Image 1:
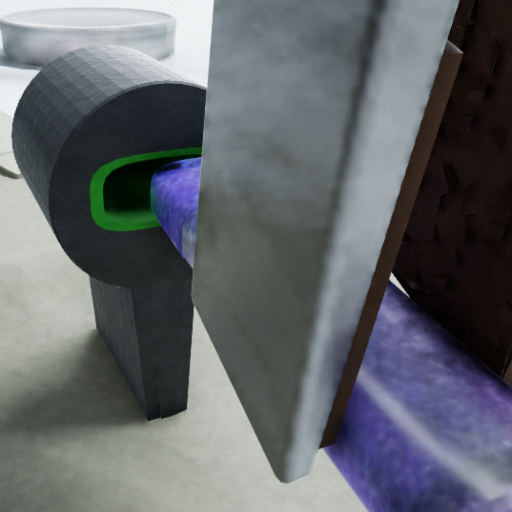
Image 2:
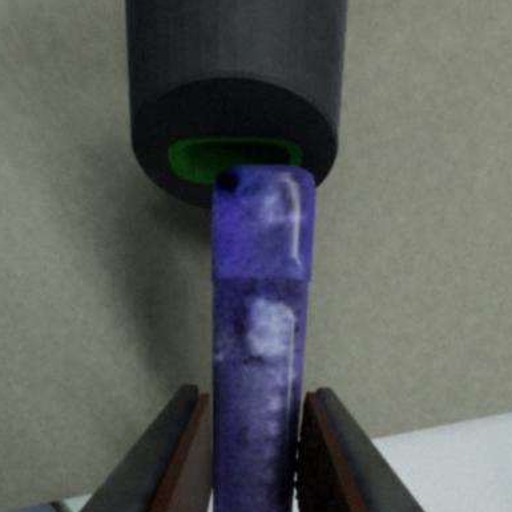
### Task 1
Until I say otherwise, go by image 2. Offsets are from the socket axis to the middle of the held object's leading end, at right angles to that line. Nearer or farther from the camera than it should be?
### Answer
nearer
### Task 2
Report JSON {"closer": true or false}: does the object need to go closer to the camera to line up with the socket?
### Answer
{"closer": false}
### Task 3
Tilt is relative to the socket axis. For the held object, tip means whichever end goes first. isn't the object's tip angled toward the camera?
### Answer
yes
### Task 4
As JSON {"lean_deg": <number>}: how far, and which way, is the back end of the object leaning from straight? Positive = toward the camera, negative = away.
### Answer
{"lean_deg": -5}
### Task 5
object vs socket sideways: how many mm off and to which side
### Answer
6 mm, right
